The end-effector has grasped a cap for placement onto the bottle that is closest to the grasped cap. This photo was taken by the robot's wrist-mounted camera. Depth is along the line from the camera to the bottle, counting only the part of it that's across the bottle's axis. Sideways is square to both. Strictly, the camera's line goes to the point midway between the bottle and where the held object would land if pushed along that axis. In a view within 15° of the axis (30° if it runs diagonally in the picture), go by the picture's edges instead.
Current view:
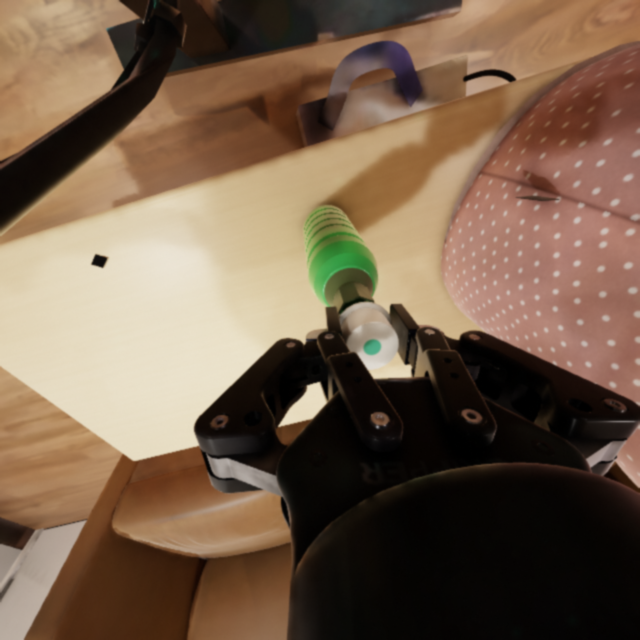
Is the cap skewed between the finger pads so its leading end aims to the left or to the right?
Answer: left
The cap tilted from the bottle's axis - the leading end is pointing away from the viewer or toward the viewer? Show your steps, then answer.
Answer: Leading end at [363, 328]
20 mm back along its center line: [371, 344]
If it were straight, that would be at [371, 349]
The difference has a component of 4.8 px toward the viewer
At about 1.3 px/mm, that's 4.8 / 1.3 = 3.7 mm
Its back end leans asin(3.7 / 20) = 11° that way, so its leading end points away from the viewer
Answer: away
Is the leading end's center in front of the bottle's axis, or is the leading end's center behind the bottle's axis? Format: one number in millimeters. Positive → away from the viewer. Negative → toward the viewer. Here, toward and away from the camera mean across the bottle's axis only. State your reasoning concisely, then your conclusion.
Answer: Leading end at [363, 328], bottle at [357, 314]
Gap along the axis ≈ 19.2 mm
Pushed straight on, it lands at [356, 311]
Its miss has a component of 3.0 px toward the viewer
Scale that way ≈ 1.17 px/mm
Offset = 3.0 / 1.17 = 2.6 mm
Answer: -2.6
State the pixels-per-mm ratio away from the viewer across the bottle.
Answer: 1.2
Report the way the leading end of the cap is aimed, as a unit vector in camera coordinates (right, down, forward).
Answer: [-0.07, -0.41, 0.91]
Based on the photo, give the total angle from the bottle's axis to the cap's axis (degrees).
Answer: 11
